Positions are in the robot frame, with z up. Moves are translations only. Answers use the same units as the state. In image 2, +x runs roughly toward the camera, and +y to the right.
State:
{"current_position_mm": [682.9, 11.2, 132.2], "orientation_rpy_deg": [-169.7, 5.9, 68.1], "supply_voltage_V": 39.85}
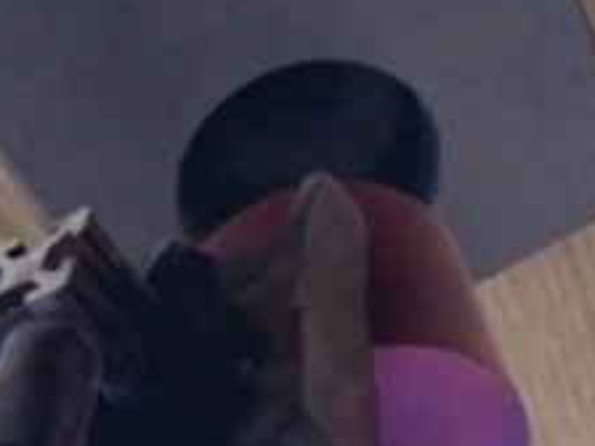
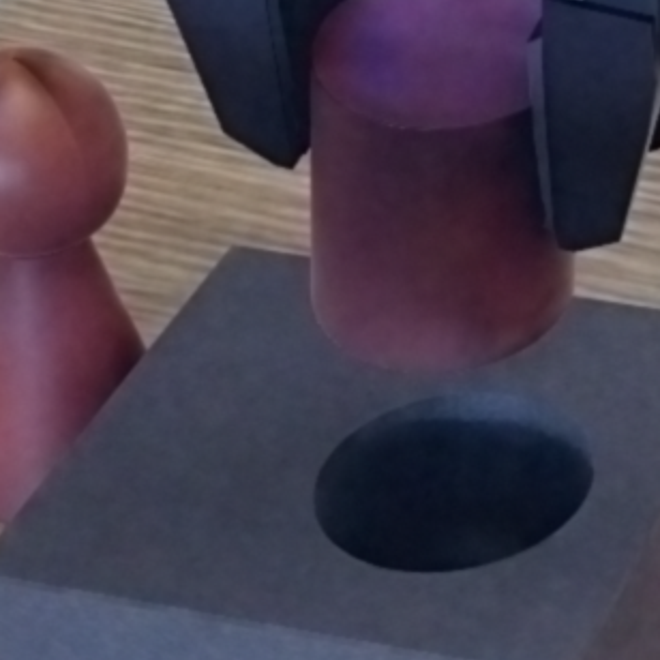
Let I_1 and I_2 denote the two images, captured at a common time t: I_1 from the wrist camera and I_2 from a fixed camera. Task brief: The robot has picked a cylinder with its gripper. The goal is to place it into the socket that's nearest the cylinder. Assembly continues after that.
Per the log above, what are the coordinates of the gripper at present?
[682.9, 11.2, 132.2]
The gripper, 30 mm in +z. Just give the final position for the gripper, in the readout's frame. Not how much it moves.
[682.9, 11.2, 162.2]
